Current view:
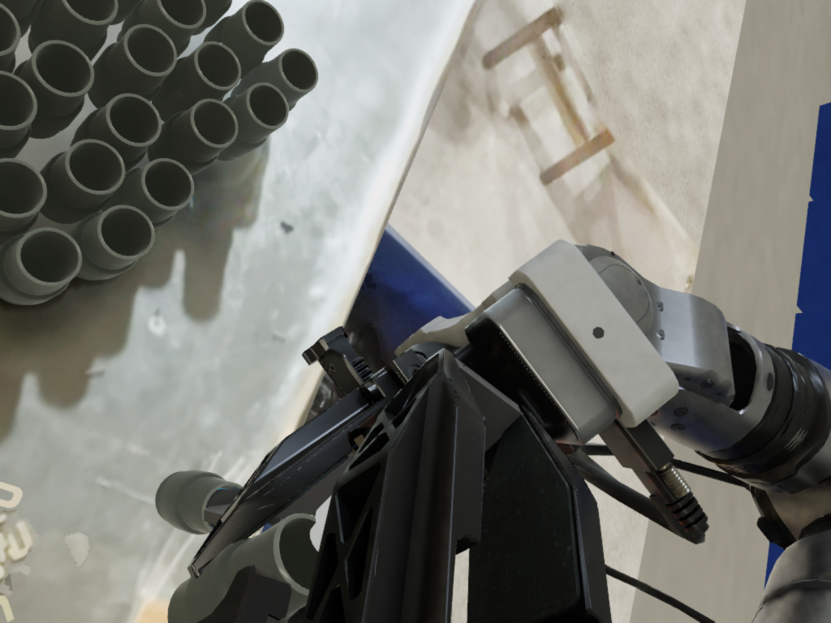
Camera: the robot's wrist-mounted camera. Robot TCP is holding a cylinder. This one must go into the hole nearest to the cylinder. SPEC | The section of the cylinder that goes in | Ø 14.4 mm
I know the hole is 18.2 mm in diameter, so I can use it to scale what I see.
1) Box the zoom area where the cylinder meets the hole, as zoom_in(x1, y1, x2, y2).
zoom_in(220, 450, 380, 610)
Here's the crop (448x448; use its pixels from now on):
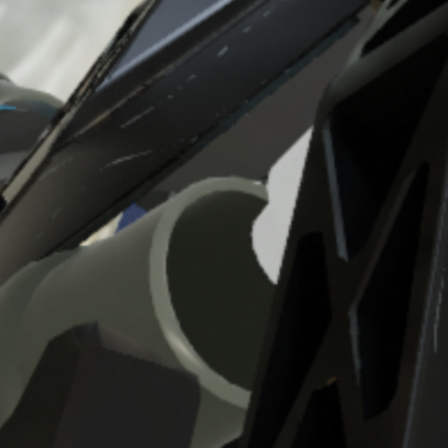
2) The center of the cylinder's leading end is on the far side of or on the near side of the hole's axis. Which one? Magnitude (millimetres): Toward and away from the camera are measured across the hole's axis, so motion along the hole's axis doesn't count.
far side, 1.7 mm
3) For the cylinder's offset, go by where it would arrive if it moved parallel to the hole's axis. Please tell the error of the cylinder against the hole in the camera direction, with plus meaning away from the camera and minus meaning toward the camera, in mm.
+1.7 mm
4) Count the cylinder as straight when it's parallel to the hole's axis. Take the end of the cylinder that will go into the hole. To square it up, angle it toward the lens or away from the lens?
Away from the lens
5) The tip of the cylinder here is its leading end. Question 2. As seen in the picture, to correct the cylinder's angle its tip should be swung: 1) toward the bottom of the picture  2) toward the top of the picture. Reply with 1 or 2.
2
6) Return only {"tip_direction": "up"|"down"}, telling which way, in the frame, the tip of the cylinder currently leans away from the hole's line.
{"tip_direction": "down"}
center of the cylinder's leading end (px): (296, 258)
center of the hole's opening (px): (254, 286)
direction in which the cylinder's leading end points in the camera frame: [-0.67, 0.70, 0.25]
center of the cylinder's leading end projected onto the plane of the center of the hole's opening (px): (266, 277)
